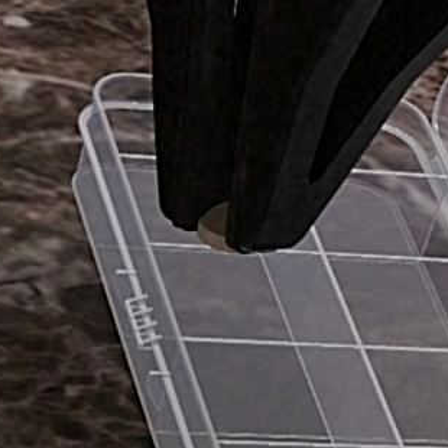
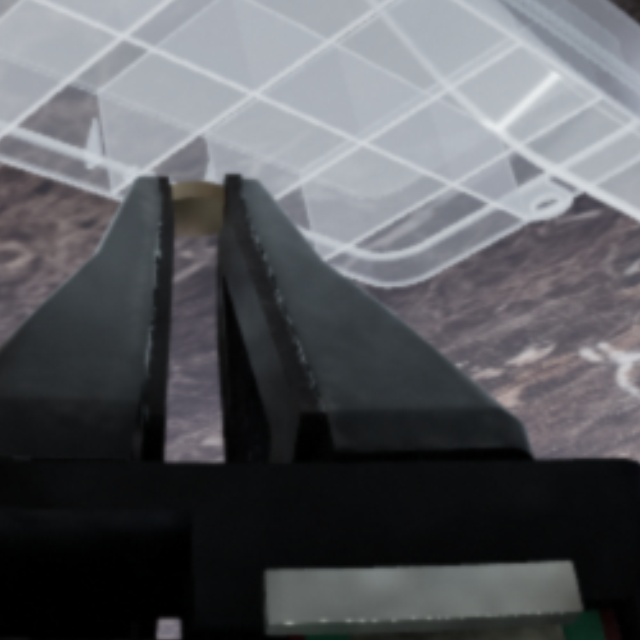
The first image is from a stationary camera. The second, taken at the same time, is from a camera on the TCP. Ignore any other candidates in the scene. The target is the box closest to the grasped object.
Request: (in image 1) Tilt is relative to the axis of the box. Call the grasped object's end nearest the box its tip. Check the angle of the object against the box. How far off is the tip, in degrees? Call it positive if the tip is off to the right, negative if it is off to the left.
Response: +8°
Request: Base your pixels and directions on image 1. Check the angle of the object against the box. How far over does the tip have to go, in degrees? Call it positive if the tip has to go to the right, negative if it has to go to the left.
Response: -8°
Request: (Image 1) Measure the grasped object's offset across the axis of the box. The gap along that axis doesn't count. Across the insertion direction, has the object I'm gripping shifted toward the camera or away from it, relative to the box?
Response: It has shifted away from the camera.
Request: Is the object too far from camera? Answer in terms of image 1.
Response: Yes
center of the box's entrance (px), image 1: (253, 294)
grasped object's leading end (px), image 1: (232, 242)
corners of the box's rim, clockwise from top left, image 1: (149, 245), (321, 254), (358, 345), (181, 337)
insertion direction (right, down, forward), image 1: [-0.26, 0.79, 0.56]
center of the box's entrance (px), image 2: (237, 169)
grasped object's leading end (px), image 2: (195, 192)
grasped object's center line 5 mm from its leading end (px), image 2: (195, 221)
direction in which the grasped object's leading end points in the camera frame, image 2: [-0.01, -0.88, 0.48]
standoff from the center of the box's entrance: 4.8 mm
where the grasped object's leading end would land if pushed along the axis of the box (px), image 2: (189, 165)
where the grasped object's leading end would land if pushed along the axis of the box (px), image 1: (225, 266)
